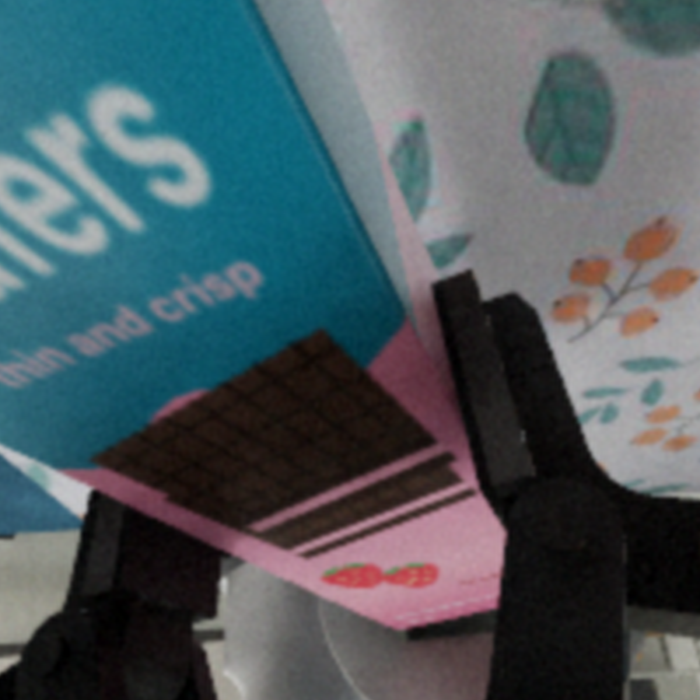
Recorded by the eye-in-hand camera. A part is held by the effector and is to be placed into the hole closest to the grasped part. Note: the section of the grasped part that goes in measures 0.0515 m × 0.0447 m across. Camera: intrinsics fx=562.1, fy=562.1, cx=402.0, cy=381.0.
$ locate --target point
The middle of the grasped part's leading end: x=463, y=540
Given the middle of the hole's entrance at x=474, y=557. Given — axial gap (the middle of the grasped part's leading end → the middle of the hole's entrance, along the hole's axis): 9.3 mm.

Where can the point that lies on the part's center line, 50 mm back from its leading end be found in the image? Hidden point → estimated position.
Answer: x=413, y=484
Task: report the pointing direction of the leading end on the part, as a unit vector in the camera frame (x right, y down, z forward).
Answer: [0.34, 0.51, 0.79]
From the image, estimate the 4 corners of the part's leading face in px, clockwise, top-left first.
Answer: x=382, y=497, x=524, y=457, x=564, y=594, x=398, y=631
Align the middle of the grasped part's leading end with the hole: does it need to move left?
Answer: no
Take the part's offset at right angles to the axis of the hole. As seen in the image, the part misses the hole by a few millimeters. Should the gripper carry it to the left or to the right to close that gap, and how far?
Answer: To the right, 1.8 mm
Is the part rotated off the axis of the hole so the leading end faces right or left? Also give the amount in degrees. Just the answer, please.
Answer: right, 9.1 degrees
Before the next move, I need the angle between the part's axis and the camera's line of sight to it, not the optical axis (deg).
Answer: 21.4 degrees
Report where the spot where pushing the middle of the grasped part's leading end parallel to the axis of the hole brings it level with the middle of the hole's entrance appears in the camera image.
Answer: x=466, y=549
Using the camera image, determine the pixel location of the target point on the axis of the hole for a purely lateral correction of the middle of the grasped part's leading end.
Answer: x=472, y=549
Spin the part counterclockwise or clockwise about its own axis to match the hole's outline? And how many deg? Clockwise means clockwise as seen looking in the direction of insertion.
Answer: clockwise, 4.6 degrees
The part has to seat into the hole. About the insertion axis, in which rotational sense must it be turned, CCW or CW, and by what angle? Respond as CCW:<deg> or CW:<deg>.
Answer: CW:4.6
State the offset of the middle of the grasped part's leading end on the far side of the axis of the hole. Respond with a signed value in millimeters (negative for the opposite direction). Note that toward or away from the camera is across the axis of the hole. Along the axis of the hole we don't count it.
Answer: 3.3
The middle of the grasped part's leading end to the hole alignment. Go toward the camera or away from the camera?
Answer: toward
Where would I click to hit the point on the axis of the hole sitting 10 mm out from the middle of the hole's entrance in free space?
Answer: x=472, y=548
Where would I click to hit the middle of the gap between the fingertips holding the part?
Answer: x=316, y=377
